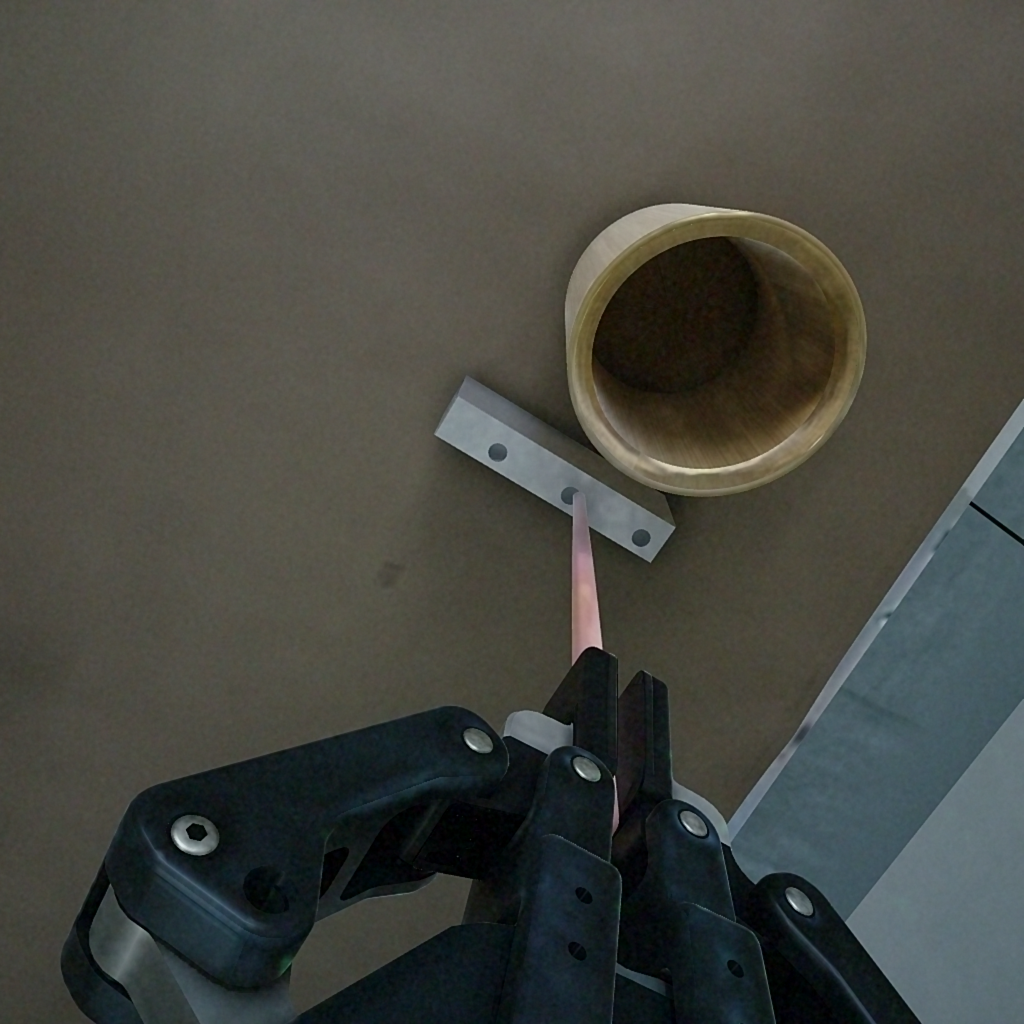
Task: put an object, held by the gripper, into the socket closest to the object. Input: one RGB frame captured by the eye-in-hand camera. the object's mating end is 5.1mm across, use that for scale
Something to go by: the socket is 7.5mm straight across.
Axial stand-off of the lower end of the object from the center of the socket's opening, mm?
1.2 mm

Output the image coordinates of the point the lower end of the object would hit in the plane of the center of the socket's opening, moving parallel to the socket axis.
(578, 495)

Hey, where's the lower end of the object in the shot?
(579, 496)

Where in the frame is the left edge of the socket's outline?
(560, 496)

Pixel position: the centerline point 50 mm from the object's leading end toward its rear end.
(580, 532)

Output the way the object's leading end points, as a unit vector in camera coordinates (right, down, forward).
[0.05, -0.26, 0.96]

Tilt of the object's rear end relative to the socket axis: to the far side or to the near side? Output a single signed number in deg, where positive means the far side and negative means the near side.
-4

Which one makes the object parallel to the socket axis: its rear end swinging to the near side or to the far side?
far side

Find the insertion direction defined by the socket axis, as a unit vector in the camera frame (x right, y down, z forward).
[0.04, -0.32, 0.95]

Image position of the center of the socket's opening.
(570, 495)

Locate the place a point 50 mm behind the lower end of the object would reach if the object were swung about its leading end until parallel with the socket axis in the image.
(582, 541)

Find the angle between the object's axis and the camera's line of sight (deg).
14°

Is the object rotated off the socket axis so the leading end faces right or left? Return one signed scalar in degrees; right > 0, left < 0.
0

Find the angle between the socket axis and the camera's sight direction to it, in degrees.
18°
